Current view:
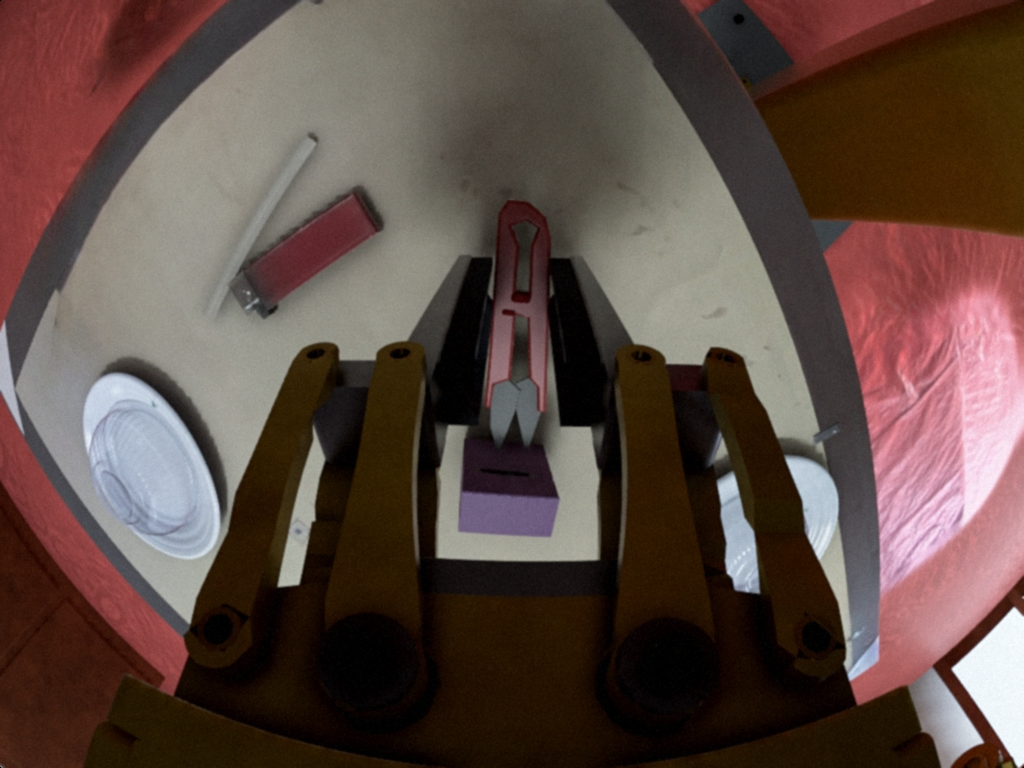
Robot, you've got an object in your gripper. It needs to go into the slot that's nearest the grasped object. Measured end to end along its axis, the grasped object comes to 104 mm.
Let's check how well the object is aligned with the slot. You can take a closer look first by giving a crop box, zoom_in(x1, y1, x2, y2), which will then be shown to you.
zoom_in(410, 300, 640, 530)
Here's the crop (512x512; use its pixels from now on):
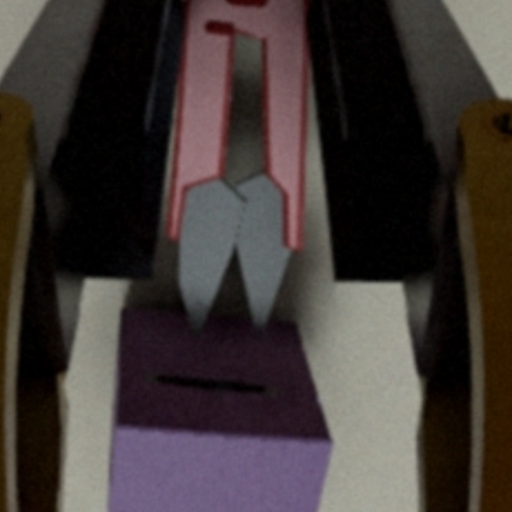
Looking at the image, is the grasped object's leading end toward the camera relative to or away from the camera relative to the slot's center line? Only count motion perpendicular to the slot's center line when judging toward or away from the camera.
away
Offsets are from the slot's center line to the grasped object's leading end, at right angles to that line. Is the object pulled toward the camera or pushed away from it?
pushed
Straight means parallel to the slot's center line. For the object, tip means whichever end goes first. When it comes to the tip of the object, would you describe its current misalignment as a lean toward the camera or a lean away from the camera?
Away
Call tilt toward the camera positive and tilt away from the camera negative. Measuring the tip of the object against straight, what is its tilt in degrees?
-9°
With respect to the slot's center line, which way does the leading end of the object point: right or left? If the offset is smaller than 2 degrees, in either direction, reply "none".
right
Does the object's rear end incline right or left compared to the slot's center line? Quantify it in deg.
left, 4 degrees
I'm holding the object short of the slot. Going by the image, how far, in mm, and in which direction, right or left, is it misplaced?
2 mm, right
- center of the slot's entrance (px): (211, 384)
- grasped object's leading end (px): (227, 342)
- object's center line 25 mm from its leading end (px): (234, 231)
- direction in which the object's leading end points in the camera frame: [-0.05, 0.89, 0.46]
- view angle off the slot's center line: 60 degrees
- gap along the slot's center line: 5 mm
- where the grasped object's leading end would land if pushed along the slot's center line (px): (224, 362)
